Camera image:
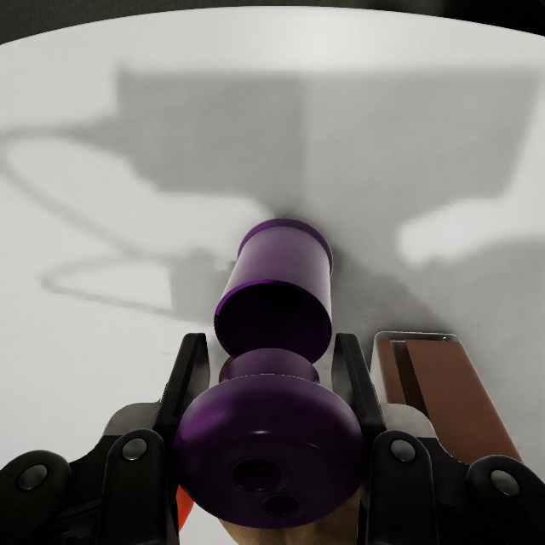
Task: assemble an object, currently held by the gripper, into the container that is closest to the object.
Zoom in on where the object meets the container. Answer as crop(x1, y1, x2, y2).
crop(120, 190, 410, 480)
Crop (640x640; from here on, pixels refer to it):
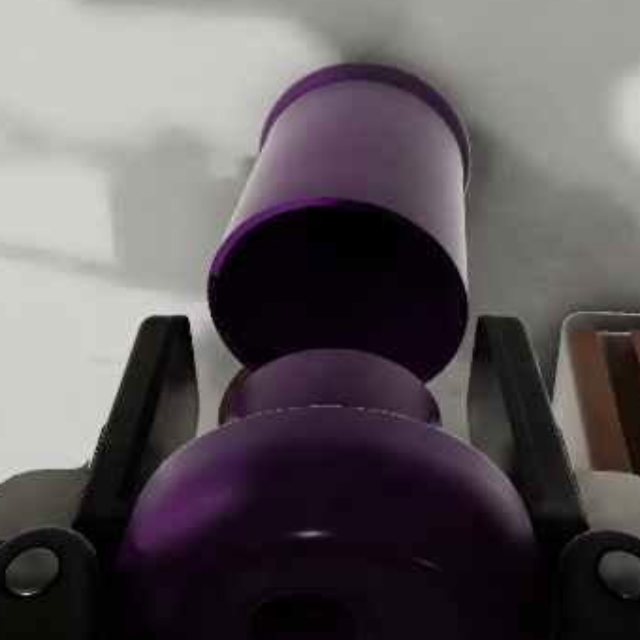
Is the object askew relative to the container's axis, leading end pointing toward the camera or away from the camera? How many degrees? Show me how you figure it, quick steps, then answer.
Leading end at [333, 431]
20 mm back along its center line: [330, 567]
If it were straight, that would be at [312, 567]
The difference has a component of 2.3 px toward the camera
At about 5.48 px/mm, that's 2.3 / 5.48 = 0.4 mm
Its rear end leans asin(0.4 / 20) = 1° that way, so its leading end points away from the camera
Answer: Away, 1°
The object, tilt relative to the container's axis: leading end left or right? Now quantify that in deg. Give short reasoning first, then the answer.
Leading end at [333, 431]
20 mm back along its center line: [330, 567]
If it were straight, that would be at [312, 567]
The difference has a component of 17.6 px right
At about 8.94 px/mm, that's 17.6 / 8.94 = 2.0 mm
Its rear end leans asin(2.0 / 20) = 6° that way, so its leading end points left
Answer: Left, 6°
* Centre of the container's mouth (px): [335, 309]
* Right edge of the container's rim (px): [456, 331]
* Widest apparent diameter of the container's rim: 243 px
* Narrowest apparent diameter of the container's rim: 190 px
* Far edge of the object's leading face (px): [321, 502]
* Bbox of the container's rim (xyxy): [217, 206, 458, 399]
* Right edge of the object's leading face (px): [440, 442]
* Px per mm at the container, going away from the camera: 4.8
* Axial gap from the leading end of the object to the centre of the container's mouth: 25.0 mm
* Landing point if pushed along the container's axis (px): [352, 313]
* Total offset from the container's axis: 2.8 mm
